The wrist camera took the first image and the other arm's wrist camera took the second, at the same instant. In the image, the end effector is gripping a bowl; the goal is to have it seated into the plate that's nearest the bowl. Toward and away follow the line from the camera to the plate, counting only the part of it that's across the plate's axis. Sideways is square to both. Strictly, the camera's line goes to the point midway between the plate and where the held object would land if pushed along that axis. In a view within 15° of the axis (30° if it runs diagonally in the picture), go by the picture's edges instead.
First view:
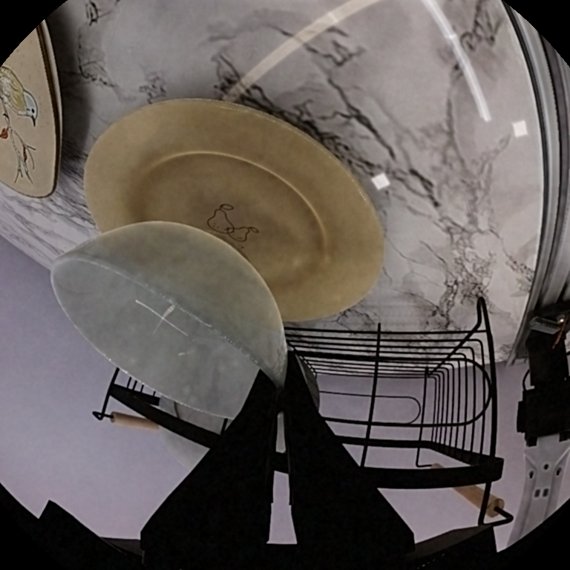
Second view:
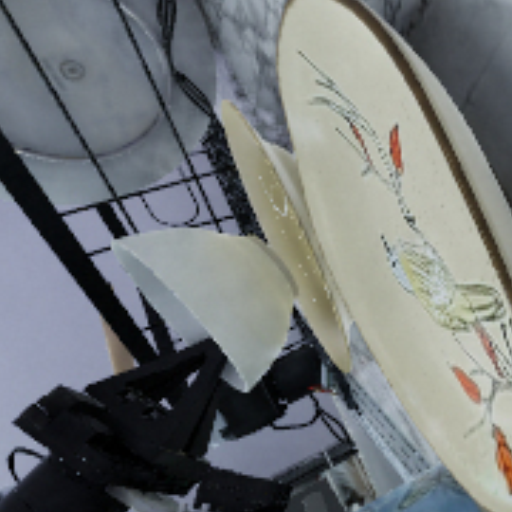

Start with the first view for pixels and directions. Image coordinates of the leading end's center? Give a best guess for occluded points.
[212, 267]

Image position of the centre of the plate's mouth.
[215, 258]

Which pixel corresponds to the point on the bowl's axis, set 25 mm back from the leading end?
[191, 299]

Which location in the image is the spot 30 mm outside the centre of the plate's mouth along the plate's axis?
[199, 300]

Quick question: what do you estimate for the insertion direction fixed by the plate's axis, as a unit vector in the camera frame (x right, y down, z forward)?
[0.19, -0.86, 0.48]

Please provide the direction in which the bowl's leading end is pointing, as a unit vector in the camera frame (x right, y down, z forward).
[0.22, -0.68, 0.70]

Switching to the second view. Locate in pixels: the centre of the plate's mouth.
[285, 247]

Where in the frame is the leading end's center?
[273, 267]

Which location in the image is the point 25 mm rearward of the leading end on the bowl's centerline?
[240, 286]

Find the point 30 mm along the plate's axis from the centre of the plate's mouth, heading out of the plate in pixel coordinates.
[239, 262]

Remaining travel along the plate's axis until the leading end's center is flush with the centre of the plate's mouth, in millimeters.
12.5 mm

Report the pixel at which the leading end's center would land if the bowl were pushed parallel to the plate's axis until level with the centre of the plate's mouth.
[291, 260]

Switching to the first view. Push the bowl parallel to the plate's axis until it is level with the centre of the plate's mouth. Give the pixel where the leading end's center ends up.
[219, 250]

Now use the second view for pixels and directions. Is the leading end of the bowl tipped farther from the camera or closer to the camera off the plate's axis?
Farther

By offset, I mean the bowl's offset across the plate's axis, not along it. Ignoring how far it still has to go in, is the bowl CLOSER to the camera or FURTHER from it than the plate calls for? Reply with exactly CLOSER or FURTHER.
CLOSER

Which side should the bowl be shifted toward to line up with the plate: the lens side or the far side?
the far side

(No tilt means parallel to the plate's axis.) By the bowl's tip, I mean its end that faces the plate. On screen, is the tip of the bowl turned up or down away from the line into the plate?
up

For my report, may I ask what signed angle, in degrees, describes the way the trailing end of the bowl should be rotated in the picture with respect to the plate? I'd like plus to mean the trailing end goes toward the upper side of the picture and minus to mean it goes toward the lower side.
+12°
